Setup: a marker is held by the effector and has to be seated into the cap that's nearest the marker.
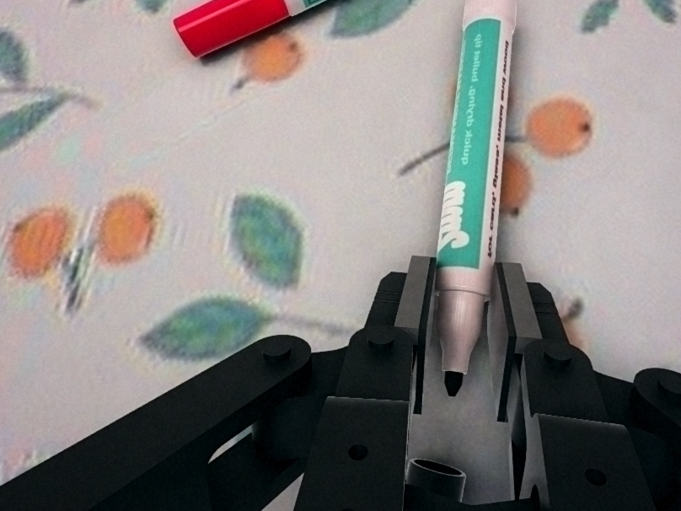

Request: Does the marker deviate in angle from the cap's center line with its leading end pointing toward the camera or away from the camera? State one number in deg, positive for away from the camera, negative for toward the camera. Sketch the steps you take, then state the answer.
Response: Leading end at [451, 396]
50 mm back along its center line: [469, 215]
If it were straight, that would be at [488, 214]
The difference has a component of 3.0 px away from the camera
At about 1.14 px/mm, that's 3.0 / 1.14 = 2.6 mm
Its tail end leans asin(2.6 / 50) = 3° that way, so its leading end points toward the camera
Answer: -3
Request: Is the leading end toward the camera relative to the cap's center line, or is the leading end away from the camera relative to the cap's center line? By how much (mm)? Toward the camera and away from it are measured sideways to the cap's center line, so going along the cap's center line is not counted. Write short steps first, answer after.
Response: Leading end at [451, 396], cap at [437, 467]
Gap along the axis ≈ 18.4 mm
Pushed straight in, it lands at [436, 473]
Its miss has a component of 6.5 px toward the camera
Scale that way ≈ 0.72 px/mm
Offset = 6.5 / 0.72 = 9.0 mm
Answer: 9.0 mm toward
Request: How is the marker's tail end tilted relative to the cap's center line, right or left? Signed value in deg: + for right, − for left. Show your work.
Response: Leading end at [451, 396]
50 mm back along its center line: [469, 215]
If it were straight, that would be at [488, 214]
The difference has a component of 18.0 px left
At about 3.53 px/mm, that's 18.0 / 3.53 = 5.1 mm
Its tail end leans asin(5.1 / 50) = 6° that way, so its leading end points right
Answer: -6
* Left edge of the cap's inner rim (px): [413, 460]
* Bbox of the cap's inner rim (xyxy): [413, 459, 461, 475]
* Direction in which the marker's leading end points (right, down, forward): [-0.13, 0.93, -0.33]
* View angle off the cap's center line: 81 degrees
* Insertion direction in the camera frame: [-0.23, 0.94, -0.27]
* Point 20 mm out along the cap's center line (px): [453, 389]
